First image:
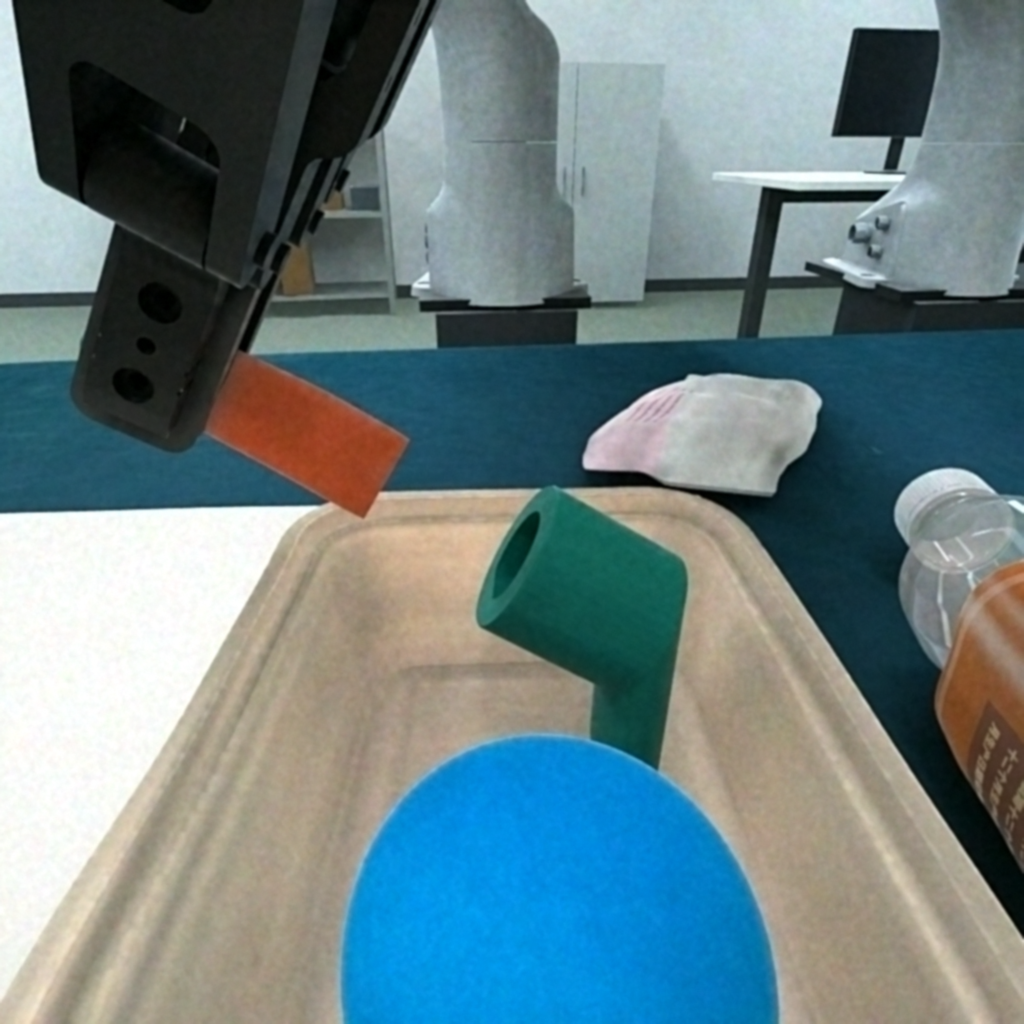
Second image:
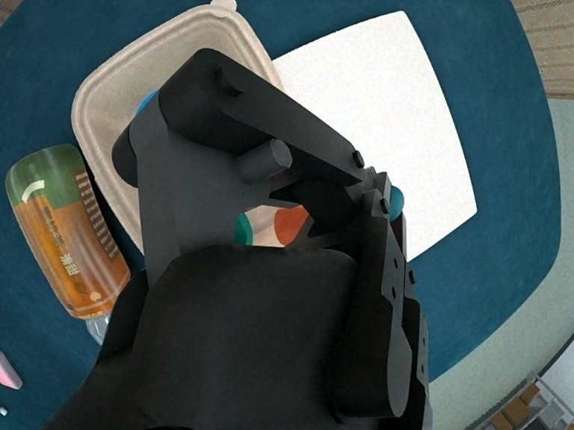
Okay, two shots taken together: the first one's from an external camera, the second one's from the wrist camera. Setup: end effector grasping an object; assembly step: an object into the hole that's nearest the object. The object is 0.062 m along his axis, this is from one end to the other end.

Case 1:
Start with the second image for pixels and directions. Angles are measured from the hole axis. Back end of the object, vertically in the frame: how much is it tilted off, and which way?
2°, down
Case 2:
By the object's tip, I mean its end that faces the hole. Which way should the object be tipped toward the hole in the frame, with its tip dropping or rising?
dropping
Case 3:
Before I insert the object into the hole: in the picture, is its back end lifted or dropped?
Dropped
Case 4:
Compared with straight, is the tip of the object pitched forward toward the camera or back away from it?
The tip is pitched forward toward the camera.
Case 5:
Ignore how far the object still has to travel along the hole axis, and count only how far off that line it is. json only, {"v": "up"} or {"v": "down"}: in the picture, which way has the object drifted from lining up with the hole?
{"v": "down"}
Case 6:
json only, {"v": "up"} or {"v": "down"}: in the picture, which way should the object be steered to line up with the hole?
{"v": "up"}
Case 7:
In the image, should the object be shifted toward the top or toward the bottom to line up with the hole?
Toward the top
